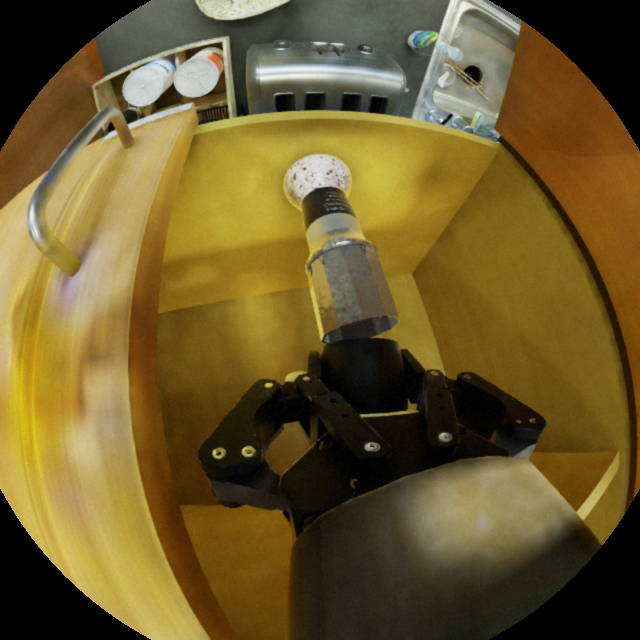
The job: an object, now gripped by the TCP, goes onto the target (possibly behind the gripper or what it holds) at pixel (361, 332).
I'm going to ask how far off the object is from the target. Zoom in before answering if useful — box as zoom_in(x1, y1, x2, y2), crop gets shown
zoom_in(320, 250, 490, 420)
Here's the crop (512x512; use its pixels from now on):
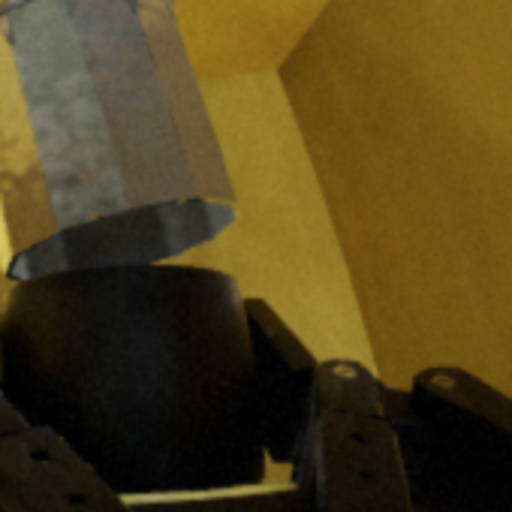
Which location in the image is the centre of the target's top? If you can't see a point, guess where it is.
(124, 247)
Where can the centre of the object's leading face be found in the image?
(121, 290)
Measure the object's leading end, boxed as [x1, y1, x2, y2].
[4, 262, 238, 310]
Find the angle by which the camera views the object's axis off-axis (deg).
79°
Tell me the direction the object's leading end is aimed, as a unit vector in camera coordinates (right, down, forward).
[-0.01, -0.95, 0.30]
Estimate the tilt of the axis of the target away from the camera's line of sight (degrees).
76°
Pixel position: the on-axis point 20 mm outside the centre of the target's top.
(149, 342)
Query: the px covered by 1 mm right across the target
4.9
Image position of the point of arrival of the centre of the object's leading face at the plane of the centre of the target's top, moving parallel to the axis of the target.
(114, 265)
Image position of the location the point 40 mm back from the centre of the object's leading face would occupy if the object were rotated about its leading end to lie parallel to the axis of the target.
(164, 469)
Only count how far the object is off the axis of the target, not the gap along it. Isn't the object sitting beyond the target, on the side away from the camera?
Yes
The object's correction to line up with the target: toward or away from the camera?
Toward
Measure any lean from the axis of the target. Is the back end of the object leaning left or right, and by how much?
Left, 11°
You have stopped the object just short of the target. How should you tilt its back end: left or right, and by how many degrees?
Right, 11°
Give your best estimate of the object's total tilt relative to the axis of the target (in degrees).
11°
